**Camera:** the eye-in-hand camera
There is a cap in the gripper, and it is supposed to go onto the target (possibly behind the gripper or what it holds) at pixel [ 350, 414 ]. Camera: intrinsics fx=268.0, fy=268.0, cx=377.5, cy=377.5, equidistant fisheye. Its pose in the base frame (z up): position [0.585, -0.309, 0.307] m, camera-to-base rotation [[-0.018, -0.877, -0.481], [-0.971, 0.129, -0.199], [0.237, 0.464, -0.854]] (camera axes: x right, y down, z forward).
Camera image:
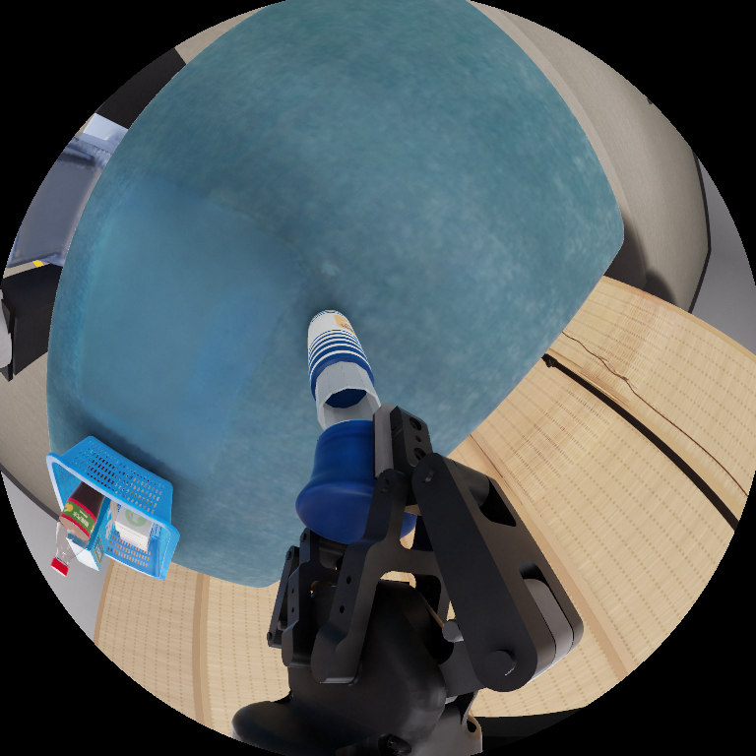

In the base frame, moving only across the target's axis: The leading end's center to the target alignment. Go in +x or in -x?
-x
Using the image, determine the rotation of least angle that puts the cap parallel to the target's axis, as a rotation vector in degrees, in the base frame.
[16, 2, 0]
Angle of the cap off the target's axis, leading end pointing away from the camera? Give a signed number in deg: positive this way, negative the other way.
0
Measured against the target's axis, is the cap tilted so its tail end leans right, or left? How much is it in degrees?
left, 16°
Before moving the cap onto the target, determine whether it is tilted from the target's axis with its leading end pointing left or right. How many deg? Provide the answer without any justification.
right, 16°
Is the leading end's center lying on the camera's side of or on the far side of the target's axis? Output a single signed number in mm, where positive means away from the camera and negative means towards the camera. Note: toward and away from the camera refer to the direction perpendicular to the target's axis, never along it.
-4.0
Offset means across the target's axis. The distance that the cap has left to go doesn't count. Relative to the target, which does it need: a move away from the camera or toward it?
away
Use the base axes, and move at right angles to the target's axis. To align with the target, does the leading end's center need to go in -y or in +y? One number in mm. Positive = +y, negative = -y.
0.3
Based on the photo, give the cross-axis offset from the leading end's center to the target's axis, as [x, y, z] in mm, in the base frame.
[-4.1, 0.3, 0.0]
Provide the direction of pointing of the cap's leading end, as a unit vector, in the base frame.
[0.04, -0.28, -0.96]
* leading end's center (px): (363, 455)
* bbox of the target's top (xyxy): [318, 386, 381, 439]
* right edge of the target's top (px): (382, 406)
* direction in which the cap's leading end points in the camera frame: [0.04, -0.52, 0.86]
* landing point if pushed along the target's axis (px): (350, 409)
